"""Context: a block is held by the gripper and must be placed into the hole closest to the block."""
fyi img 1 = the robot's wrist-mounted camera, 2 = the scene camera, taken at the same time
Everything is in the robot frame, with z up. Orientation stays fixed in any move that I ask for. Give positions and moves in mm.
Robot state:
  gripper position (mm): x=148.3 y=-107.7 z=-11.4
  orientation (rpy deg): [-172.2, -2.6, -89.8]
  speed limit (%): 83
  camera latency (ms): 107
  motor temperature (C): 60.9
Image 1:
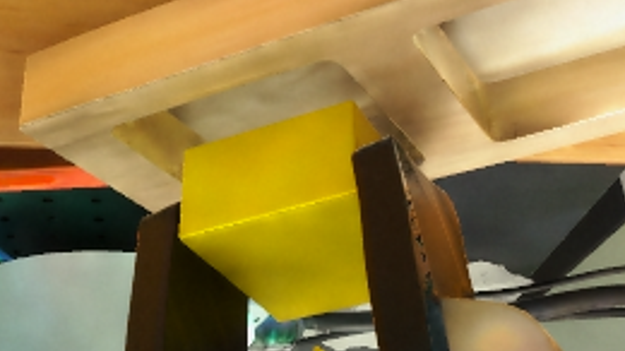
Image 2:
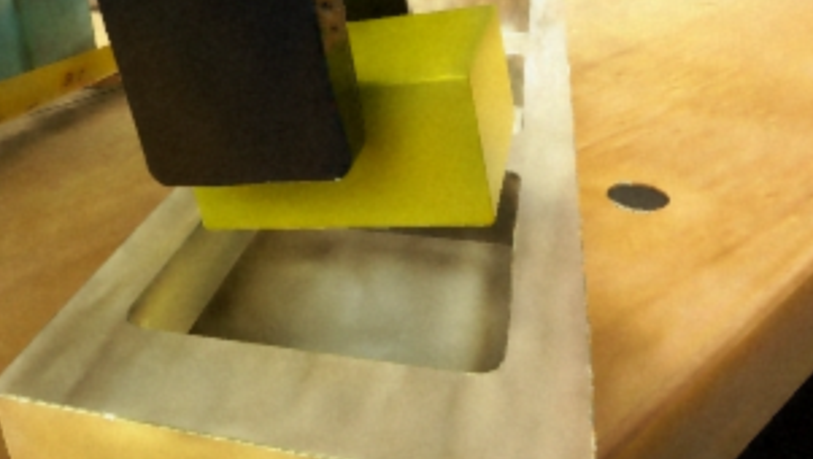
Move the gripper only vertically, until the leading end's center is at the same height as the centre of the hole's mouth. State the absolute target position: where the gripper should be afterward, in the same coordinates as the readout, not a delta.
x=148.3 y=-107.7 z=-17.5
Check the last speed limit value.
83%
